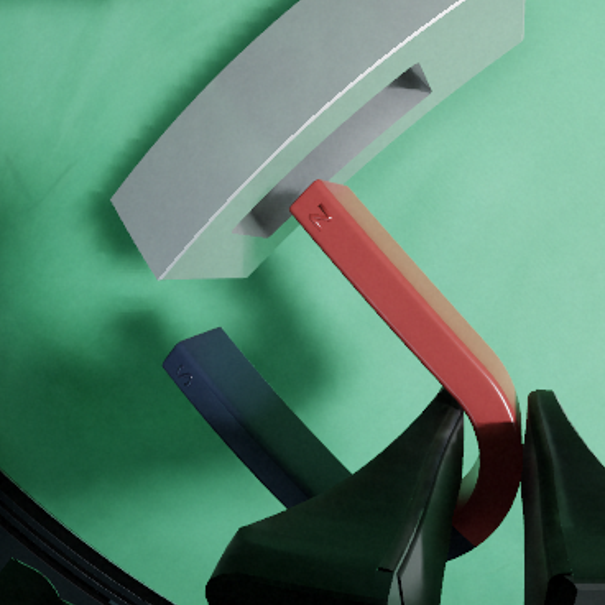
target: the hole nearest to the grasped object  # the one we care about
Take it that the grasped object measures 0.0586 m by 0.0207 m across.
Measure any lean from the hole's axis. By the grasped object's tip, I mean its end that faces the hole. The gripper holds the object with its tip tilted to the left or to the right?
The tip is tilted to the left.

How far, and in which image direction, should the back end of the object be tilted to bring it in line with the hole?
2° to the left

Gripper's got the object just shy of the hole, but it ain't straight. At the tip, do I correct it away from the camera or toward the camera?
Away

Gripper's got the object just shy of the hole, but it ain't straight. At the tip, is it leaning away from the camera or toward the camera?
Toward

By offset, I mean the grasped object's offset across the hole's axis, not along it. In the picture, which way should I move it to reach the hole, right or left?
right

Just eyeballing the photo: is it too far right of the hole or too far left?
It's too far left.

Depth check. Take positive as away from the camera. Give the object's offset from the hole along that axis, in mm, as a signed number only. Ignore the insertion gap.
-4.7

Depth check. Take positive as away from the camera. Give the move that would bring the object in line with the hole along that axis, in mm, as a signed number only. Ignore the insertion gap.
+4.7
